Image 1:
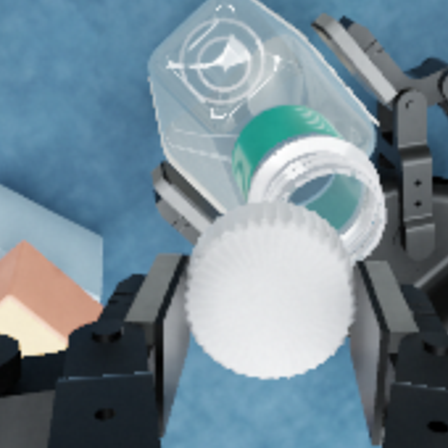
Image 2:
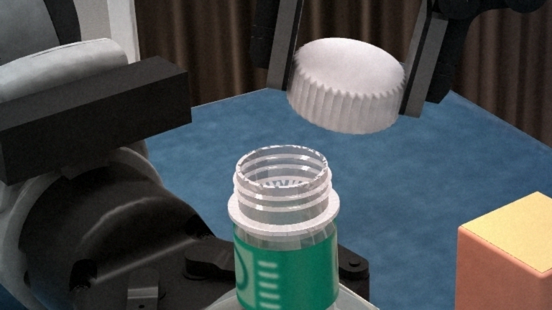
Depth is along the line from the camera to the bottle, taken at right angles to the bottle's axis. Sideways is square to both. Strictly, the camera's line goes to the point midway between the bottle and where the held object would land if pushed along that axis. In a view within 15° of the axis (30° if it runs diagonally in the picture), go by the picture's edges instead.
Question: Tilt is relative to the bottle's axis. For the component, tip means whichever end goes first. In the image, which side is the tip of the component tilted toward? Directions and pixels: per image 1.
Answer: Right
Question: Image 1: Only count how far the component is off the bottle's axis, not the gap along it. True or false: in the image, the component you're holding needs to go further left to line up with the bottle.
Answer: False
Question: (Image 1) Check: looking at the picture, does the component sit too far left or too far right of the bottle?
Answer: Too far left
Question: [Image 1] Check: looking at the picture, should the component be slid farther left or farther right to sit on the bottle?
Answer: Farther right
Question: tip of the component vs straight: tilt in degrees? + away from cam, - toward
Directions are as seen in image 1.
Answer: +11°
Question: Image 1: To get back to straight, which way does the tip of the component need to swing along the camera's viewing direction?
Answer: Toward the camera
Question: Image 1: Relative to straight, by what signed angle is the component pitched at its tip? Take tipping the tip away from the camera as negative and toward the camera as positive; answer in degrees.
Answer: -11°
